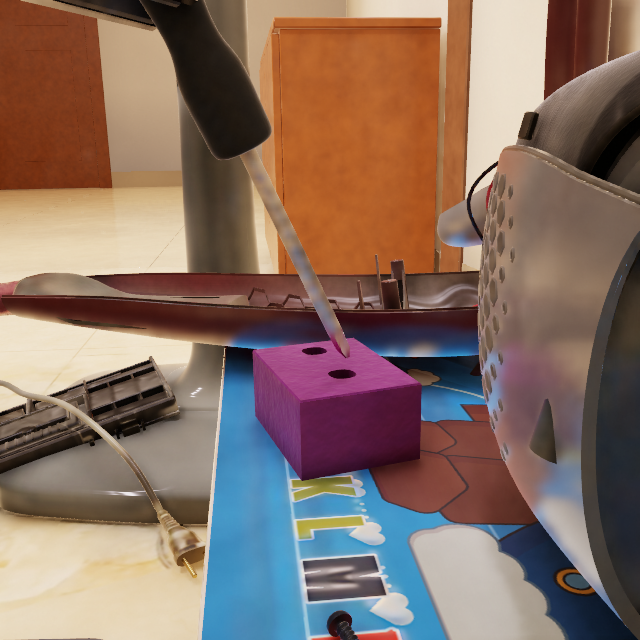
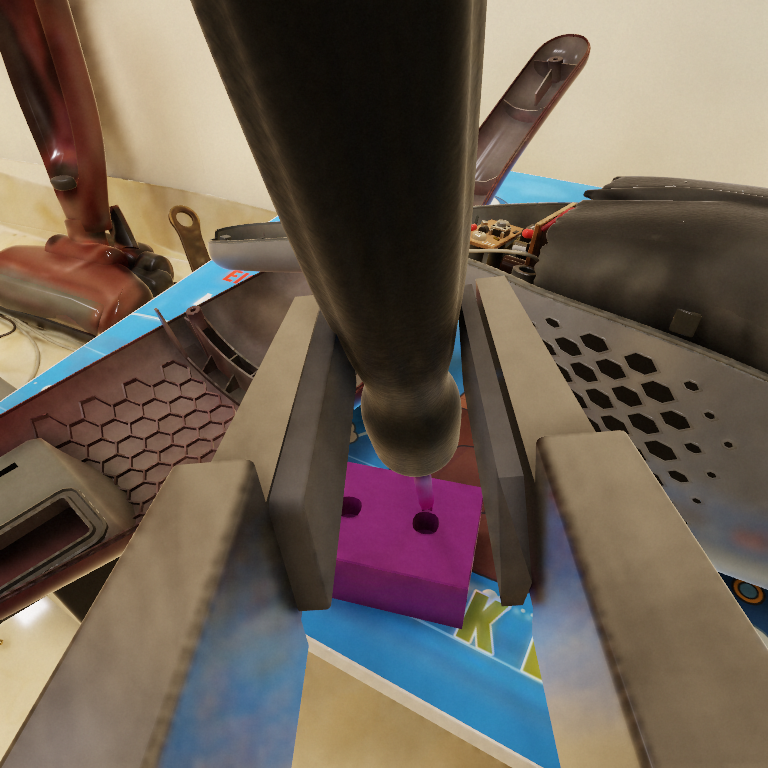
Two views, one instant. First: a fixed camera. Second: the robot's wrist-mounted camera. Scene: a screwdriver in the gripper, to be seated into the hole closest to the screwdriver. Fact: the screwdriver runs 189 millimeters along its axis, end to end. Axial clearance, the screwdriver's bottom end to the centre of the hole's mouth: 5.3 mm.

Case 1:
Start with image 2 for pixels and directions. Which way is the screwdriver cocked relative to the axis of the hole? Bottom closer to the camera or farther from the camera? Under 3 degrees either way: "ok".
Farther

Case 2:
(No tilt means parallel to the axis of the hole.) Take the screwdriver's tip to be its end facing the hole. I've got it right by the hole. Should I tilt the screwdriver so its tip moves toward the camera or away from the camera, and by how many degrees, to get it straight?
Tip toward the camera, 25°

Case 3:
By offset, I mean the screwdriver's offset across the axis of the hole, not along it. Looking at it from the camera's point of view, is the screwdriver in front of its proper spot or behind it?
behind

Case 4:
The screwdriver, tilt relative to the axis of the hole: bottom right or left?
Right
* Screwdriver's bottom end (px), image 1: [347, 357]
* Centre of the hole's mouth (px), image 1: [342, 374]
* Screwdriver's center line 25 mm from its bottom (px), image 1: [315, 292]
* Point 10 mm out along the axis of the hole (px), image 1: [341, 344]
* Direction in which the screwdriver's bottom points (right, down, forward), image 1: [0.41, 0.82, 0.39]
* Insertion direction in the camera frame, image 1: [0.02, 0.97, 0.26]
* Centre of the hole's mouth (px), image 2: [425, 522]
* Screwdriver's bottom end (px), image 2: [427, 508]
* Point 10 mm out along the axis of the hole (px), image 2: [426, 504]
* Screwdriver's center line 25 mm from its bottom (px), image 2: [424, 490]
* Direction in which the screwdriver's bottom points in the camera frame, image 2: [0.10, 0.40, 0.91]
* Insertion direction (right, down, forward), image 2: [0.01, 0.75, 0.66]
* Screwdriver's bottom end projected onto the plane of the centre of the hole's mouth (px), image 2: [426, 518]
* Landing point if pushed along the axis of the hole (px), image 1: [347, 373]

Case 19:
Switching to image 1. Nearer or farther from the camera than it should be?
farther

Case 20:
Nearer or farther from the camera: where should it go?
nearer
